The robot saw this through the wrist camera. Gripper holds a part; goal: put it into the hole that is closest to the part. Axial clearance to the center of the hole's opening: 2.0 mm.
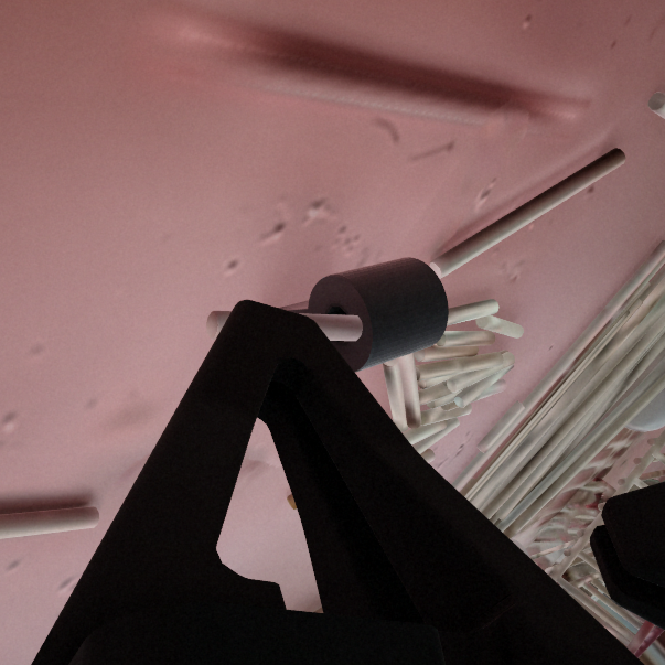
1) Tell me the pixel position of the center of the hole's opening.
(338, 324)
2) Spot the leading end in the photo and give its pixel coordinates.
(356, 328)
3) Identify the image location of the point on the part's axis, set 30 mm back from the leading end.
(213, 324)
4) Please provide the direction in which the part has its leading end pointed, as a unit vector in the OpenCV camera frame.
[0.81, 0.02, 0.58]
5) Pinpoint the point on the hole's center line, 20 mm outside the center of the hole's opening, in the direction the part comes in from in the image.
(255, 348)
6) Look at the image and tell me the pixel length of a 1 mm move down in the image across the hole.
5.0
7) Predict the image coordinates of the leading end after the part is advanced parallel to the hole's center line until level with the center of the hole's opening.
(363, 325)
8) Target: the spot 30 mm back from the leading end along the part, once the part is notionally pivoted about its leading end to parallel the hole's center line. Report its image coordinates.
(221, 368)
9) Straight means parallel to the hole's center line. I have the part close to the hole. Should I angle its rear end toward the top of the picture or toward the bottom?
Bottom
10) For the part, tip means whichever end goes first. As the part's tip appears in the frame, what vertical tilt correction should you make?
Tip tilted up
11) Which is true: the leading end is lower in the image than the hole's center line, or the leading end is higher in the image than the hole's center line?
lower
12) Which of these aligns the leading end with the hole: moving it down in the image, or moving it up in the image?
up
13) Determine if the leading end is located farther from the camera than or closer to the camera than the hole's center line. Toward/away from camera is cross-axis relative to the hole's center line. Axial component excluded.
closer
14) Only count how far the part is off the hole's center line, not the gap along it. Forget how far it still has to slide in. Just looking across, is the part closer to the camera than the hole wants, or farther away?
closer
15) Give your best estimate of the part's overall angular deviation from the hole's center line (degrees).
14°
